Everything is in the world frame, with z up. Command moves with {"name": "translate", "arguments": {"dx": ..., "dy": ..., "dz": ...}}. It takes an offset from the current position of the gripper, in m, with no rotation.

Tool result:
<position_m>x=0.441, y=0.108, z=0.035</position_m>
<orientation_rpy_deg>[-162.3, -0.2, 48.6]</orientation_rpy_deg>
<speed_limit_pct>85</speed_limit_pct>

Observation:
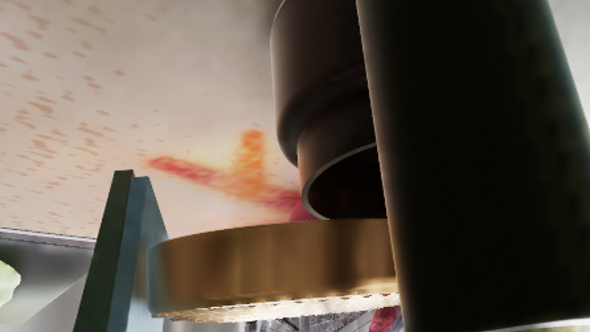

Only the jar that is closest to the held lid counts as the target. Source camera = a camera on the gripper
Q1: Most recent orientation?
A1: [-162.3, -0.2, 48.6]
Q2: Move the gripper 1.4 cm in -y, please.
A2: {"name": "translate", "arguments": {"dx": 0.000, "dy": -0.014, "dz": 0.000}}
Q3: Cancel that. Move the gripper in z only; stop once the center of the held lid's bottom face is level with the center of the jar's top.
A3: {"name": "translate", "arguments": {"dx": 0.000, "dy": 0.000, "dz": -0.007}}
